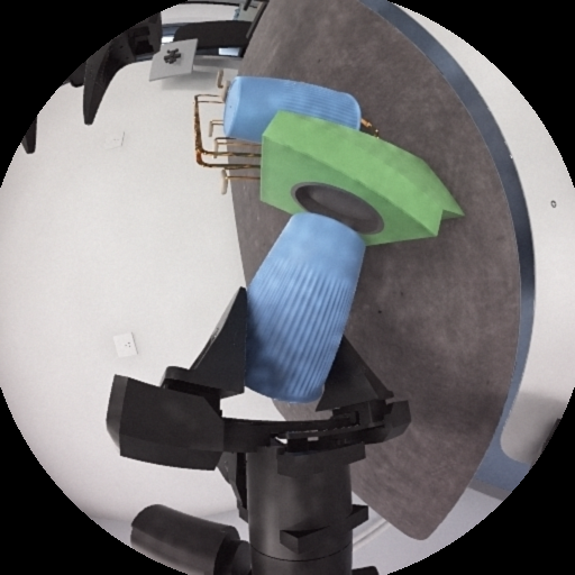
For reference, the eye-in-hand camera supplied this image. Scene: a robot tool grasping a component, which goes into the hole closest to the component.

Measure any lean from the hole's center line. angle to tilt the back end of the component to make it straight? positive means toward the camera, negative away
-4°
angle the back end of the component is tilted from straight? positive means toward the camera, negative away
+4°
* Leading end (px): (328, 232)
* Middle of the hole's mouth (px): (336, 211)
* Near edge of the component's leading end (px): (334, 218)
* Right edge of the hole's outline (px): (376, 229)
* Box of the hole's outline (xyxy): [295, 185, 379, 232]
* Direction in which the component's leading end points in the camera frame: [0.40, -0.92, 0.02]
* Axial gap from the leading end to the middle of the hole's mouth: 15.3 mm
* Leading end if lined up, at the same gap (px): (328, 229)
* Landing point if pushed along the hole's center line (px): (336, 214)
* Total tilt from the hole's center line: 4°
